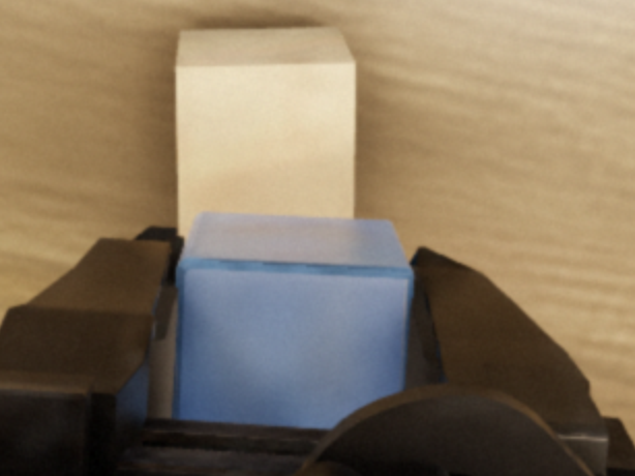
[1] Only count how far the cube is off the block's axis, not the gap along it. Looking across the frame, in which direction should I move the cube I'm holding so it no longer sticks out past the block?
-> To the left.
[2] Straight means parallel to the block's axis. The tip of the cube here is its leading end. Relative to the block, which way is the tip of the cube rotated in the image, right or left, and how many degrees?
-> Right, 2 degrees
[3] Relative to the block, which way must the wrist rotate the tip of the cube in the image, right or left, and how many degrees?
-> Left, 2 degrees
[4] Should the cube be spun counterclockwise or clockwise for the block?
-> Counterclockwise
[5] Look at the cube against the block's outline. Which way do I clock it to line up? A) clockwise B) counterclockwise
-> B
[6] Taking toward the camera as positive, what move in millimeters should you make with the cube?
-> 1 mm
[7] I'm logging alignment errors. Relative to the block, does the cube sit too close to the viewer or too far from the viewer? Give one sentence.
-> It sits too far from the viewer.
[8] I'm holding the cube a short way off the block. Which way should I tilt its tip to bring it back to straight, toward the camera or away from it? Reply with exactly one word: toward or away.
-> toward
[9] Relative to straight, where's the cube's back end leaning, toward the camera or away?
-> It's leaning toward the camera.
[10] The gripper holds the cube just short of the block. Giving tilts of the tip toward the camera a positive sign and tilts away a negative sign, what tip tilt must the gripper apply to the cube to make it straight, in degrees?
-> +10°
